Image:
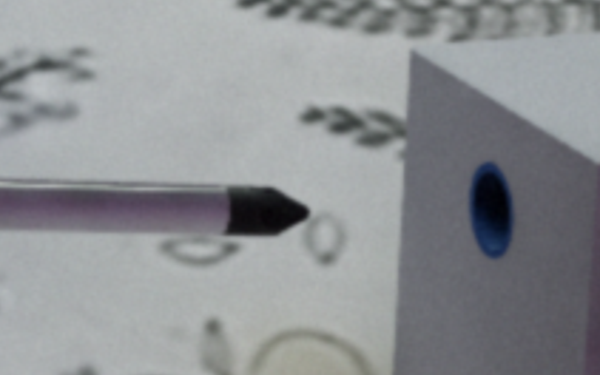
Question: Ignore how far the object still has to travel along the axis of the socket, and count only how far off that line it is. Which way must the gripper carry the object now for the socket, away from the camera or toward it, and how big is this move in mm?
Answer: Away from the camera, 5 mm.

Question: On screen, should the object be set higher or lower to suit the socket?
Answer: lower

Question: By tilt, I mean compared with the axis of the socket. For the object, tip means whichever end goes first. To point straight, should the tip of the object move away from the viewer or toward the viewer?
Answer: toward

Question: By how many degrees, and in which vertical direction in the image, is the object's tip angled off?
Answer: 6° down
